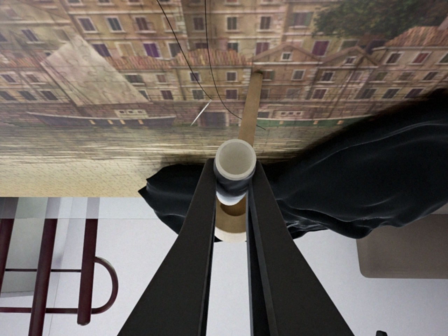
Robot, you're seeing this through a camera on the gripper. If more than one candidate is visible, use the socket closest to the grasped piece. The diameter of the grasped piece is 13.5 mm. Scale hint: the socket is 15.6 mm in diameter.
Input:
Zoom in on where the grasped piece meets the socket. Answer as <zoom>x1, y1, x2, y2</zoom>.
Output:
<zoom>200, 130, 310, 240</zoom>
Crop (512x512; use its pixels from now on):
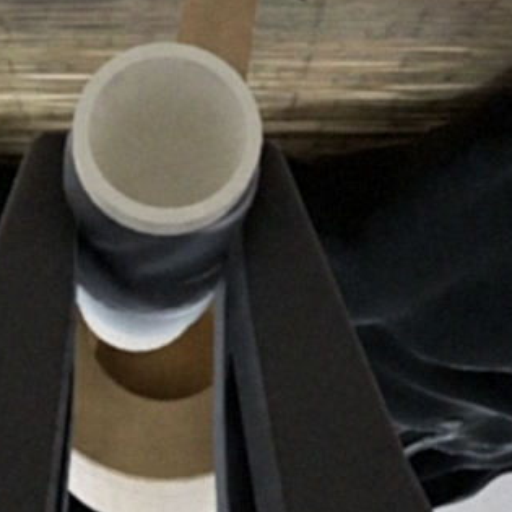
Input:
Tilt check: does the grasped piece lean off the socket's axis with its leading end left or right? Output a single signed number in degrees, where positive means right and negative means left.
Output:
-2
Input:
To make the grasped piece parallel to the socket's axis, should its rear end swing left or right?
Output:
Left
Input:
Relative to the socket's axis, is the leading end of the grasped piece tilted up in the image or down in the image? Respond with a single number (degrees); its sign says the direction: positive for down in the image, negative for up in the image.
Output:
-5
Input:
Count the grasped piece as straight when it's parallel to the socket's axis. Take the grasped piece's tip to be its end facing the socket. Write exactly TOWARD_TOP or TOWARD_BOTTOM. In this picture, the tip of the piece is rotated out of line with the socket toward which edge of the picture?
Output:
TOWARD_TOP
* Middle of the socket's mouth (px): [164, 324]
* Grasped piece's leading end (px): [138, 290]
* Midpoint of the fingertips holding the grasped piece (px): [151, 172]
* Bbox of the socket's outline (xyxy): [87, 250, 241, 401]
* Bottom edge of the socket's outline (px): [165, 401]
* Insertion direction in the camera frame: [0.01, 0.34, 0.94]
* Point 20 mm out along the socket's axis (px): [169, 269]
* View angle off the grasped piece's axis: 11 degrees
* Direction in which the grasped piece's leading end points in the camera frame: [-0.02, 0.26, 0.97]
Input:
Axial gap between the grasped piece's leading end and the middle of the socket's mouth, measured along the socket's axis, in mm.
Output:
Unclear from nearly end-on: about 7 to 23 mm. A look from the side would settle it.
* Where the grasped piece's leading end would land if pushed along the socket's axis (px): [137, 314]
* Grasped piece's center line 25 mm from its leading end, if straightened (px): [139, 207]
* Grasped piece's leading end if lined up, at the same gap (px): [166, 300]
